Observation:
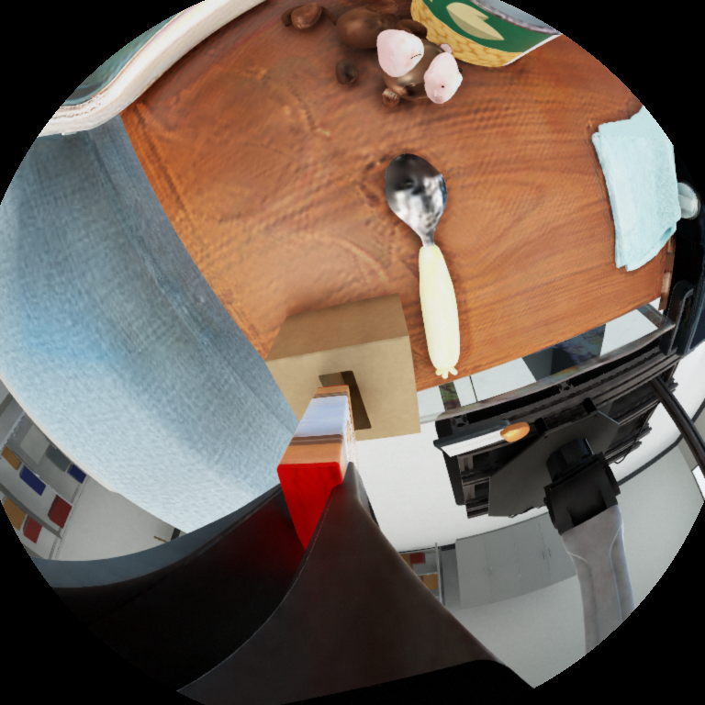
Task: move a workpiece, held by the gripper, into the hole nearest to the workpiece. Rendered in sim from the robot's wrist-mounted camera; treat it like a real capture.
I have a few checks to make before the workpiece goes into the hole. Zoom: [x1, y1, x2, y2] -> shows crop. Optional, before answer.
[190, 300, 470, 580]
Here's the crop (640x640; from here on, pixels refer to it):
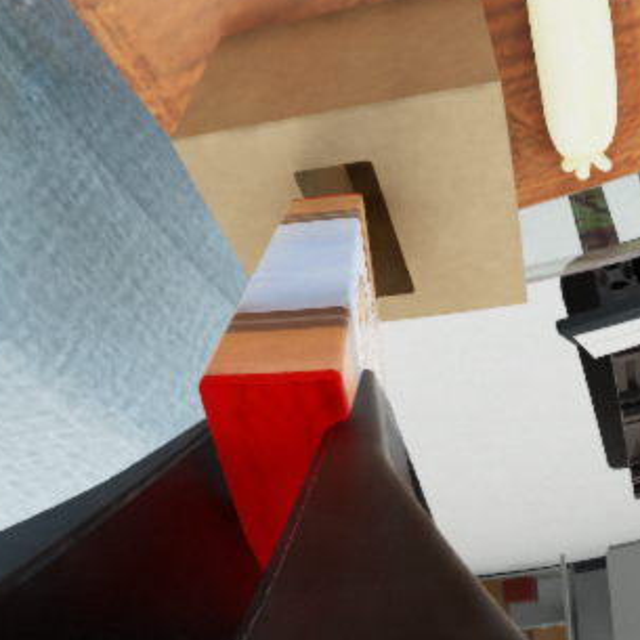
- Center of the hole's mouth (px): [359, 239]
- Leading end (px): [340, 291]
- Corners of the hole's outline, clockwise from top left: [292, 172], [371, 159], [416, 293], [351, 300]
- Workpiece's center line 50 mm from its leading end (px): [320, 418]
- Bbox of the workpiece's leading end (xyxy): [289, 191, 386, 377]
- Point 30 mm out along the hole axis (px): [351, 341]
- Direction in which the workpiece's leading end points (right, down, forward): [0.02, -0.15, 0.99]
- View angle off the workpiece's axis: 25°
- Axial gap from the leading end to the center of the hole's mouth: 14.0 mm
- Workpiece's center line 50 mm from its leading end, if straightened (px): [320, 493]
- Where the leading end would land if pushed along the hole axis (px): [344, 246]

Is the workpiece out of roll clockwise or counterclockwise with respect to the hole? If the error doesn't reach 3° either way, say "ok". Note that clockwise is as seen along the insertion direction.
Clockwise

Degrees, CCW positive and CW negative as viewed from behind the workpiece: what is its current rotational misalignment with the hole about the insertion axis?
-7°

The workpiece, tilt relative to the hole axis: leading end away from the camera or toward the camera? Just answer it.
Away

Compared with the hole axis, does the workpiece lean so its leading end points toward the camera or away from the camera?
Away

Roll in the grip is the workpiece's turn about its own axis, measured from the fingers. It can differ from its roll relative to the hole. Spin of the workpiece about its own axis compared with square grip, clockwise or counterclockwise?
Clockwise

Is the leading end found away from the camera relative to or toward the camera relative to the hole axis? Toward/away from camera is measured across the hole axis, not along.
Away

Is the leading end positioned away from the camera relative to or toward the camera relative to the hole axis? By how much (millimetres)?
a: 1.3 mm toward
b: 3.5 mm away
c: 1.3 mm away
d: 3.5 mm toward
b

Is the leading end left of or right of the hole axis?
Left
